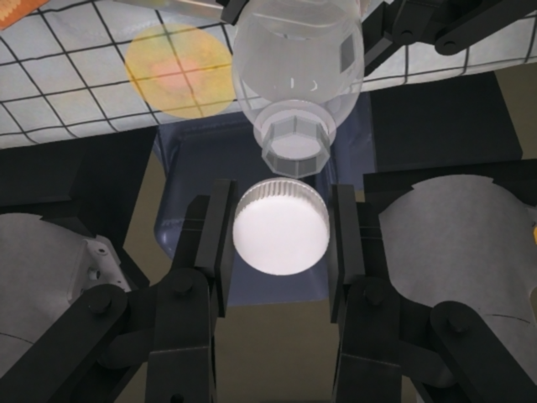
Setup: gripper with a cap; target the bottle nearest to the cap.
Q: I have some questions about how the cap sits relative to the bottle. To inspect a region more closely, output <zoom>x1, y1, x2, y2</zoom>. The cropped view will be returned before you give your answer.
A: <zoom>140, 90, 370, 320</zoom>
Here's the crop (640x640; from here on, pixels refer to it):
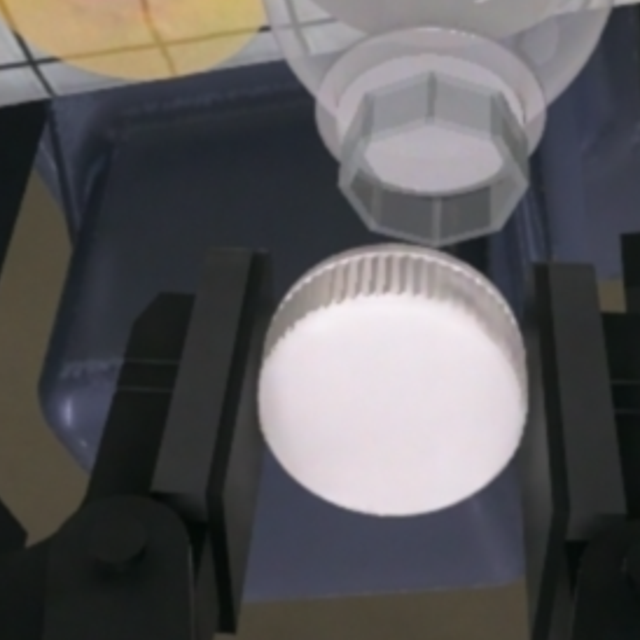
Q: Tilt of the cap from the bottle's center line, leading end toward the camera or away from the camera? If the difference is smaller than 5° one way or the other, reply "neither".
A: Away
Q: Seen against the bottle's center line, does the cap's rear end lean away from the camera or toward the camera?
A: Toward
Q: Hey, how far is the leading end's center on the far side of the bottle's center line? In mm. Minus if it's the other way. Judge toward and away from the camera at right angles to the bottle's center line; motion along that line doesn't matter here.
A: -1.8
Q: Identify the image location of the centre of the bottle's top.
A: (433, 184)
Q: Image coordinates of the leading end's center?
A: (394, 354)
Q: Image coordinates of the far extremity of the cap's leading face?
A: (390, 456)
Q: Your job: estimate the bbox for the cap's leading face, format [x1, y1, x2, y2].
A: [268, 242, 522, 456]
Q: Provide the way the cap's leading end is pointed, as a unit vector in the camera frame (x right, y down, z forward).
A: [0.06, -0.51, 0.86]
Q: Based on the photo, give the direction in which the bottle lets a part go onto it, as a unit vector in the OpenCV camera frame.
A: [0.07, -0.79, 0.62]
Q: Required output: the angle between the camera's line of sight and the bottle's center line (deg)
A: 46°
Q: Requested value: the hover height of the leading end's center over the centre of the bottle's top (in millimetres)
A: 28.7 mm
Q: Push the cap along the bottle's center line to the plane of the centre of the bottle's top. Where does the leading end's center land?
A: (405, 173)
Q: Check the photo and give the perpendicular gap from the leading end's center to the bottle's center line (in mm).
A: 4.1 mm
